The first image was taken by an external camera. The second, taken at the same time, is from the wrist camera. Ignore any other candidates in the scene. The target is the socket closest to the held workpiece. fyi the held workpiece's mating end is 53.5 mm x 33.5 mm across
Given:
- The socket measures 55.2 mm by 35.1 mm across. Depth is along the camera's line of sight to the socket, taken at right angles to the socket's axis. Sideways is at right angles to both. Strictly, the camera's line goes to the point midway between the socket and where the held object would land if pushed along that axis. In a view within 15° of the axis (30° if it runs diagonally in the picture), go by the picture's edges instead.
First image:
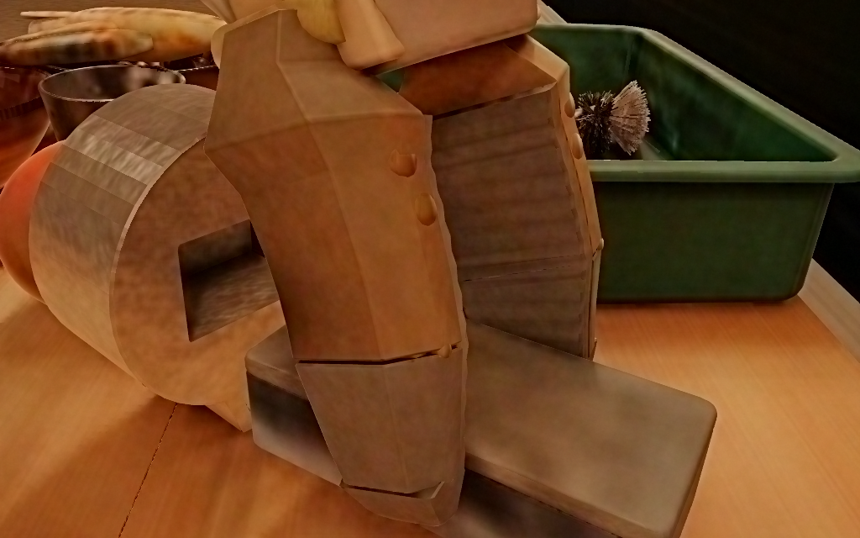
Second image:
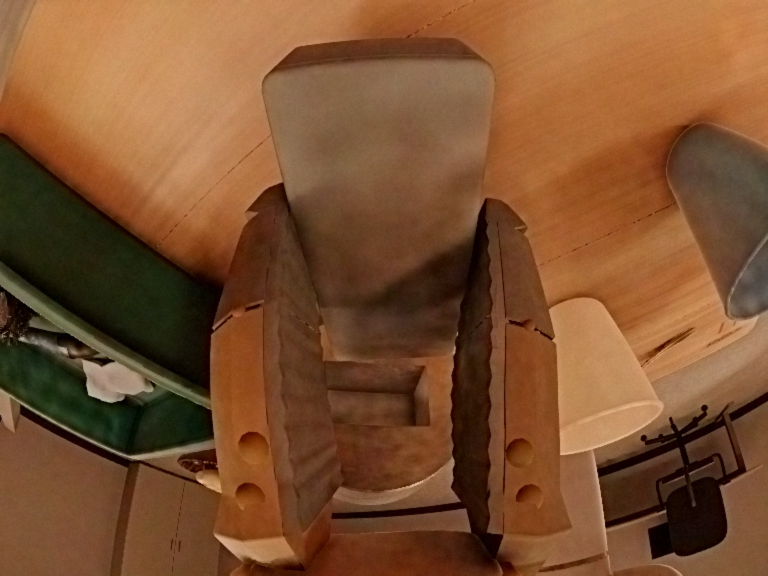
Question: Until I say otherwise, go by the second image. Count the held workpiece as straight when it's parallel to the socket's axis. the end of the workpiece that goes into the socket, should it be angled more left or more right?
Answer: left

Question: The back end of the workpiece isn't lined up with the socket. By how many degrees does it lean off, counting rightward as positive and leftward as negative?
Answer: -8°

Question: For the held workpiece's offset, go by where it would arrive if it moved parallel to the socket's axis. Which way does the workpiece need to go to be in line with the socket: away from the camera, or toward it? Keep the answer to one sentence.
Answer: It needs to go toward the camera.

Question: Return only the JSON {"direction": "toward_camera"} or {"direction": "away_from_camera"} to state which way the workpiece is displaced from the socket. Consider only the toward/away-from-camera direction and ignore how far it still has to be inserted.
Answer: {"direction": "away_from_camera"}

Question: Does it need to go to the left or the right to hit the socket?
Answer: left

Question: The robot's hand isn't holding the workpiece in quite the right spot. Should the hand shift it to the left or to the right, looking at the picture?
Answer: It should shift it to the left.

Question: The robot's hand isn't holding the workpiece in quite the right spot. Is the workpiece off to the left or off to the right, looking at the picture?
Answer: It's off to the right.

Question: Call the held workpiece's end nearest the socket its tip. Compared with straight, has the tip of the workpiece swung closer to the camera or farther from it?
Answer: farther

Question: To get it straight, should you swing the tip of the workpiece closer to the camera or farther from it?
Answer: closer

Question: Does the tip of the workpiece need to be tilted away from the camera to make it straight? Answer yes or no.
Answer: no
